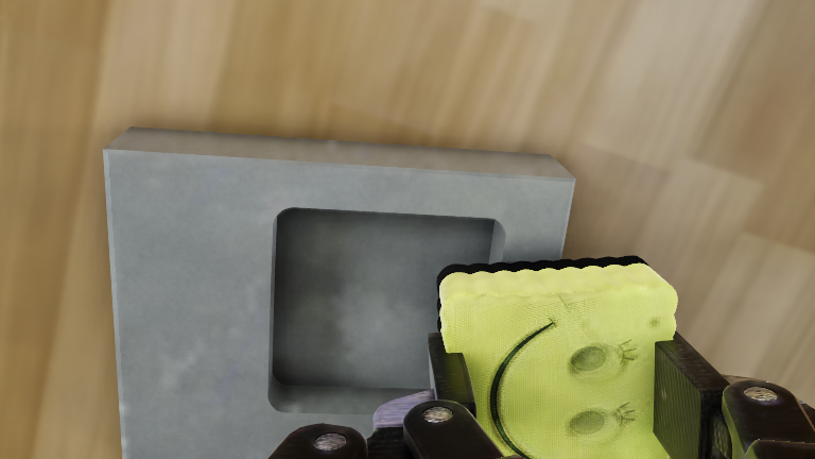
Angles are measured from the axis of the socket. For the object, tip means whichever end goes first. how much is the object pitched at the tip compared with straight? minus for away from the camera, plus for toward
-7°

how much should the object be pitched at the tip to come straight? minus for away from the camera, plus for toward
+7°

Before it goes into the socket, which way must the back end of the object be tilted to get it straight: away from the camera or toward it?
The back end must be tilted 7° away from the camera.

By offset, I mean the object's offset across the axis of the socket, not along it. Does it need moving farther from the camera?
No.

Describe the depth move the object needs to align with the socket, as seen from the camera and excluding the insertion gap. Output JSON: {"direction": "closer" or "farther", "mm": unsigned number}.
{"direction": "closer", "mm": 21.2}

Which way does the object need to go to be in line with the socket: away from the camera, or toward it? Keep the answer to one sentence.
It needs to go toward the camera.

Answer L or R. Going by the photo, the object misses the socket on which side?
R

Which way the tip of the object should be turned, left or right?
It should be turned to the left.

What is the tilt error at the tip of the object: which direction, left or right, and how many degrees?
Right, 2°

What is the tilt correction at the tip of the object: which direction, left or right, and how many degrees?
Left, 2°

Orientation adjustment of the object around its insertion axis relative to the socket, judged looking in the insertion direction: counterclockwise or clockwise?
clockwise
